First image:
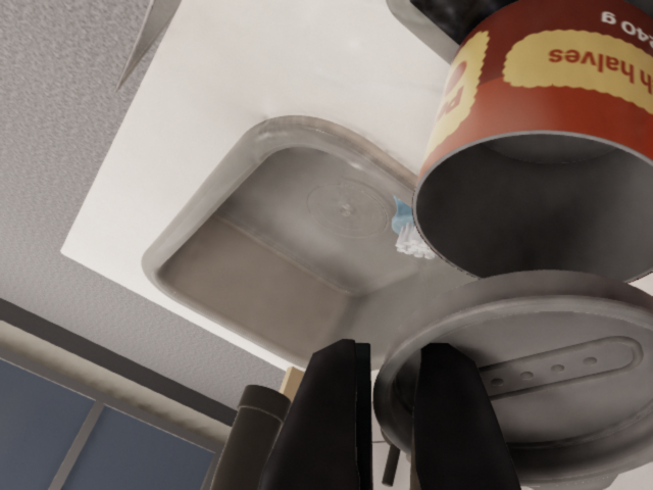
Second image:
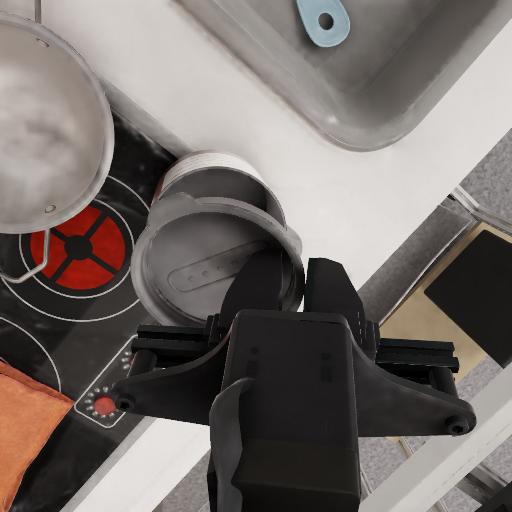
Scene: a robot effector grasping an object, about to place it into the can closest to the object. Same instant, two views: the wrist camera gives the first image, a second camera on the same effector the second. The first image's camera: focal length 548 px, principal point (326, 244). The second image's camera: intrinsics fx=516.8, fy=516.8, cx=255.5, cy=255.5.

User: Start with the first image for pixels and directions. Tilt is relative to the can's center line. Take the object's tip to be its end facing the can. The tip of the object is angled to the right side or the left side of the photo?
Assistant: It is angled to the left side.
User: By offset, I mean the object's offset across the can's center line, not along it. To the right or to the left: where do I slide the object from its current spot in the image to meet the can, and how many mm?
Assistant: To the left, 1 mm
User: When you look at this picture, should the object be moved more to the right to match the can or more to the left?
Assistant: left
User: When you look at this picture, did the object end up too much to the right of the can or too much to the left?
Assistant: right
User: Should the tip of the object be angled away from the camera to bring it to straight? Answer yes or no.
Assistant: no
